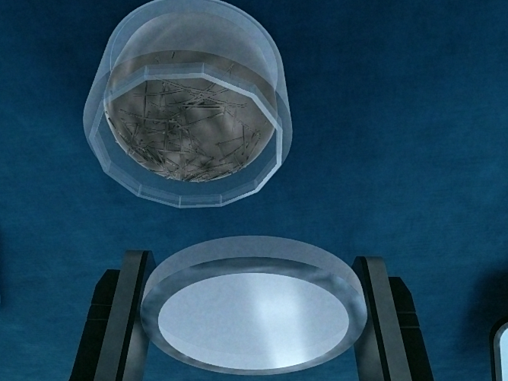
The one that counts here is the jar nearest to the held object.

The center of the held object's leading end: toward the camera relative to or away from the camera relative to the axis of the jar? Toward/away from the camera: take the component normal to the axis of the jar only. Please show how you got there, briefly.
Leading end at [253, 305], jar at [189, 151]
Gap along the axis ≈ 35.0 mm
Pushed straight on, it lands at [250, 207]
Its miss has a component of 53.5 px away from the camera
Scale that way ≈ 2.06 px/mm
Offset = 53.5 / 2.06 = 26.0 mm
Final answer: Away
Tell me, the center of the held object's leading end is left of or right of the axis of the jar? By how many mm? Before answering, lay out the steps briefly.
Leading end at [253, 305], jar at [189, 151]
Gap along the axis ≈ 35.0 mm
Pushed straight on, it lands at [250, 207]
Its miss has a component of 61.9 px right
Scale that way ≈ 3.2 px/mm
Offset = 61.9 / 3.2 = 19.3 mm
Final answer: Right, 19.3 mm
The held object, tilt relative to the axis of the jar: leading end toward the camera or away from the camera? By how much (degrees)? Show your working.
If it were straight, the held object would be seen about 66° from end-on
It's seen about 59° from end-on
Its back end leans 66 - 59 = 7° toward the camera, so its leading end points away from the camera
Final answer: Away, 7°
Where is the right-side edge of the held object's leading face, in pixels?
[359, 309]
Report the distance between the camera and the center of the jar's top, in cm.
12.5 cm
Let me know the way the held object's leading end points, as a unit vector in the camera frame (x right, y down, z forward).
[0.01, -0.68, 0.73]
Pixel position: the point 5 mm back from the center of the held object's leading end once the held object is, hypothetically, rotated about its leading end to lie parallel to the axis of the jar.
[253, 322]
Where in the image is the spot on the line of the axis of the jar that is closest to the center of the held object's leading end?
[179, 258]
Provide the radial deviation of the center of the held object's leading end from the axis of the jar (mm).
32.4 mm
